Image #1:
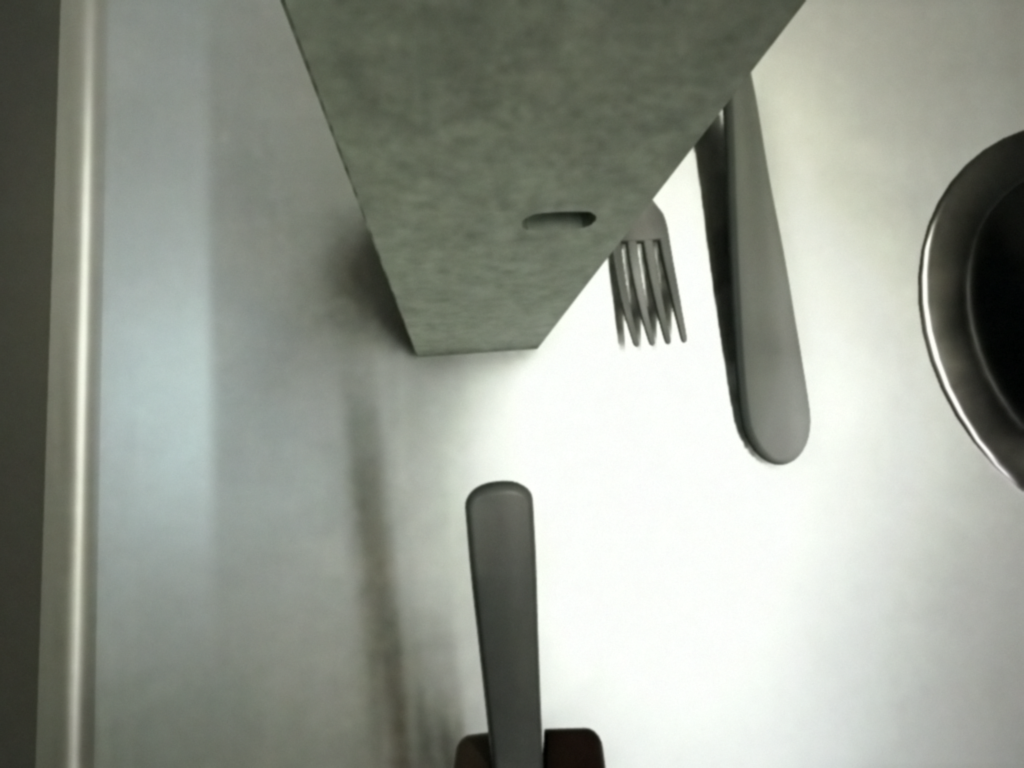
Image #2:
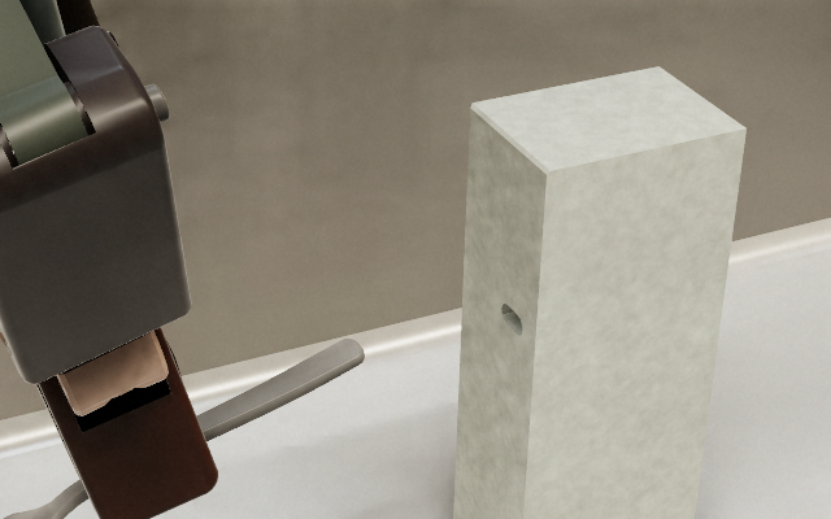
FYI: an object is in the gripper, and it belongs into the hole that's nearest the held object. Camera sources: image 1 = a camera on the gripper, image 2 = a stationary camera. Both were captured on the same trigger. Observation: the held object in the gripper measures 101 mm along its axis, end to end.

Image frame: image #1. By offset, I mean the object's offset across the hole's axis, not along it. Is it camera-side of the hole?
No.
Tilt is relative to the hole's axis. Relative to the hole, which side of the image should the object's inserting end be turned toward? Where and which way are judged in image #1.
Left
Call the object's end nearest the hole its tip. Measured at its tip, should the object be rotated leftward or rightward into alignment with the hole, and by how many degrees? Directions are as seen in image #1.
Leftward, 2.7°
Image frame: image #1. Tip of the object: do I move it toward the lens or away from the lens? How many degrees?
Away from the lens, 17.4°
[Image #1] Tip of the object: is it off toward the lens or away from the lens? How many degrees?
Toward the lens, 17.4°
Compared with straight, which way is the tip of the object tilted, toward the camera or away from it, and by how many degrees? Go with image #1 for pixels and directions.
Toward the camera, 17.4°
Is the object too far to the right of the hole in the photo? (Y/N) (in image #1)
N
